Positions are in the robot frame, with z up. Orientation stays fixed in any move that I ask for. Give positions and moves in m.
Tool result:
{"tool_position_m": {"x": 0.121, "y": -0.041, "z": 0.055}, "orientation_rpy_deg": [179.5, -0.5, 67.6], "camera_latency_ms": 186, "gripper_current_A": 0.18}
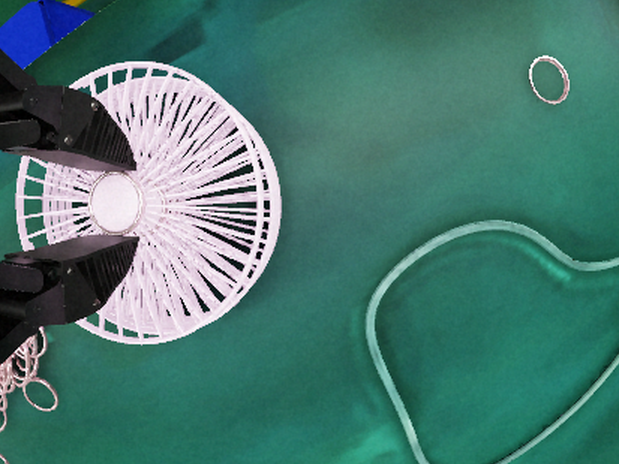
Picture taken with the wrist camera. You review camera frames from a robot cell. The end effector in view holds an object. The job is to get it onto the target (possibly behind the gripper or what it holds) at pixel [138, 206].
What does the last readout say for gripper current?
0.18 A
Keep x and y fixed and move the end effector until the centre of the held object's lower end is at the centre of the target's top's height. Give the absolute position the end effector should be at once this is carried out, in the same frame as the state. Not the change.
{"x": 0.121, "y": -0.041, "z": 0.046}
